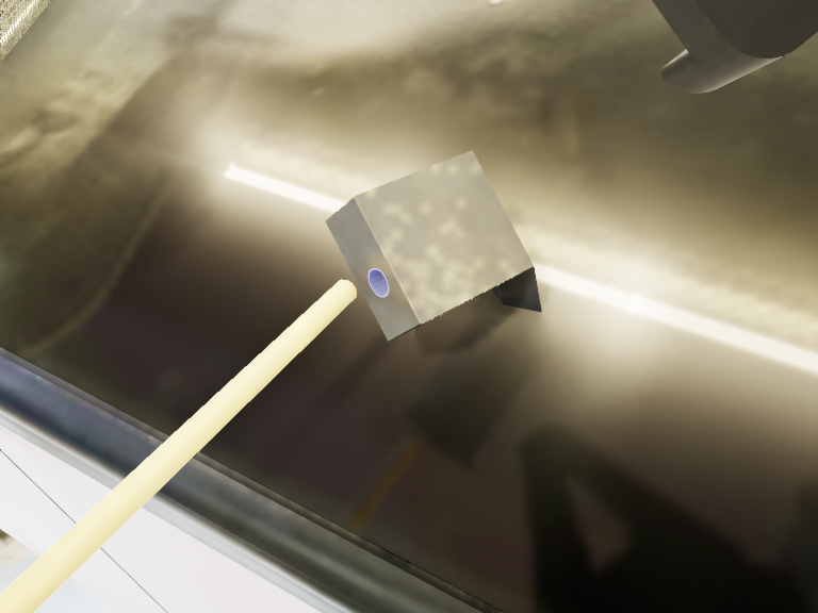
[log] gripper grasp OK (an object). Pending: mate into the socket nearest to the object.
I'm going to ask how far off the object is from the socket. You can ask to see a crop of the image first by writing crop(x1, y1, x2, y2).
crop(250, 220, 430, 400)
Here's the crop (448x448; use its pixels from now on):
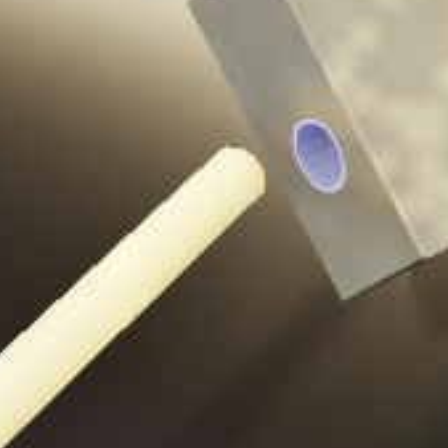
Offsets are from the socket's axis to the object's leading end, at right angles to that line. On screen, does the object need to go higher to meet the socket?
No
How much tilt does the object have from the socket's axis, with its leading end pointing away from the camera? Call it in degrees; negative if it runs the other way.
-7
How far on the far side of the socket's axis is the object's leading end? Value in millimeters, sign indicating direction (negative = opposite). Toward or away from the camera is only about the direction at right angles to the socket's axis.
6.5
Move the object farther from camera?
No
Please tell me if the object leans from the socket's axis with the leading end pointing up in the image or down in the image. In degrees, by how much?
17 degrees up
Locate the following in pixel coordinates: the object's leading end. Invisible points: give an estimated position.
(249, 163)
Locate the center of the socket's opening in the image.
(318, 155)
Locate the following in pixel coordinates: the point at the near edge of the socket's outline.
(337, 147)
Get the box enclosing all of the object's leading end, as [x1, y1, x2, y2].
[227, 140, 272, 186]
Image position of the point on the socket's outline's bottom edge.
(333, 188)
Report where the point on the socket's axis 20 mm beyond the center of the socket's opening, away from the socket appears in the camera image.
(143, 237)
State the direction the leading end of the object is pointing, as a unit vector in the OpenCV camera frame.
[0.63, -0.63, 0.45]
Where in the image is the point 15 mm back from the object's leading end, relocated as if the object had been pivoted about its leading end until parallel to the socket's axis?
(119, 223)
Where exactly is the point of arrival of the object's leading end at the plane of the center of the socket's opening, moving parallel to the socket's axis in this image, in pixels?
(272, 153)
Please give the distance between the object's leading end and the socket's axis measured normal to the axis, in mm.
6.8
